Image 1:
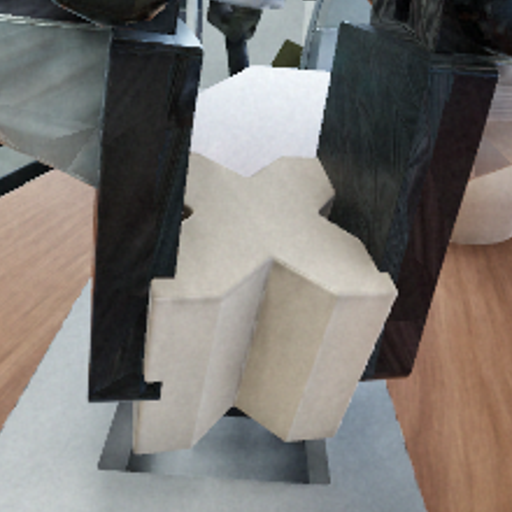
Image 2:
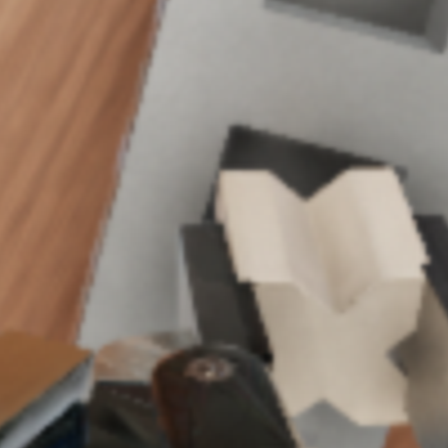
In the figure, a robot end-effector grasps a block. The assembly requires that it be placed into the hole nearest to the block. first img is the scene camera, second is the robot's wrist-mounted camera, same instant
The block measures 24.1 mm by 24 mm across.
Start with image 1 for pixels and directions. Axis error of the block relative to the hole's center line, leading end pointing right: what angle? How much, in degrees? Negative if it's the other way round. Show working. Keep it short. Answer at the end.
Leading end at [223, 359]
20 mm back along its center line: [250, 245]
If it were straight, that would be at [230, 219]
The difference has a component of 20.0 px right
At about 8.47 px/mm, that's 20.0 / 8.47 = 2.4 mm
Its rear end leans asin(2.4 / 20) = 7° that way, so its leading end points left
Answer: -7
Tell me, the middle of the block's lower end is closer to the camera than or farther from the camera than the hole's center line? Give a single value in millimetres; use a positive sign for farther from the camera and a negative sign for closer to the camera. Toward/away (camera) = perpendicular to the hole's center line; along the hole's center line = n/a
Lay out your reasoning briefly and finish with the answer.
Image 1: leading end at [223, 359], hole at [220, 395]
Image 2: leading end at [300, 242], hole at [294, 233]
Let g be the gap along the axis, d the offset away from image 1's camera, and s the offset to the right in image 1
s ≈ 0.1 mm
In image 1 it looks 4.4 mm out along the axis: 0.77 g + 0.64 d = 4.4
In image 2 it looks 1.5 mm out along the axis: 0.32 g - 0.81 d + 0.49 s = 1.5
Solving: g = 5.4 mm, d = 0.4 mm
Answer: 0.4
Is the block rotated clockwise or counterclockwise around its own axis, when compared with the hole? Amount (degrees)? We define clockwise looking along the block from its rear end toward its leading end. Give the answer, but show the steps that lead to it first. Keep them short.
Across its leading end, its midline runs from [131, 362] to [309, 355]
Matched to the hole, that would run from [133, 343] to [312, 374]
So it's rolled about 14° counterclockwise
Answer: counterclockwise, 14°
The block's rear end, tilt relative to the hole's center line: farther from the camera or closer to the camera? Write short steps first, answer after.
If it were straight, the block would be seen about 53° from end-on
It's seen about 38° from end-on
Its rear end leans 53 - 38 = 15° closer to the camera, so its leading end points farther from the camera
Answer: closer
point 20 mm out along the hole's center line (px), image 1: [227, 260]
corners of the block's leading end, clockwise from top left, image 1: [130, 291], [288, 289], [337, 441], [132, 456]
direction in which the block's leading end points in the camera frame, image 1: [-0.16, 0.84, 0.51]
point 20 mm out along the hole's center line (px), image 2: [309, 281]
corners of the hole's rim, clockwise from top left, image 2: [229, 122], [409, 168], [354, 336], [180, 295]
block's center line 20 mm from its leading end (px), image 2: [322, 333]
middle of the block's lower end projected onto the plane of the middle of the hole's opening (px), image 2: [296, 230]
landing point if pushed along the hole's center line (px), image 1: [221, 393]
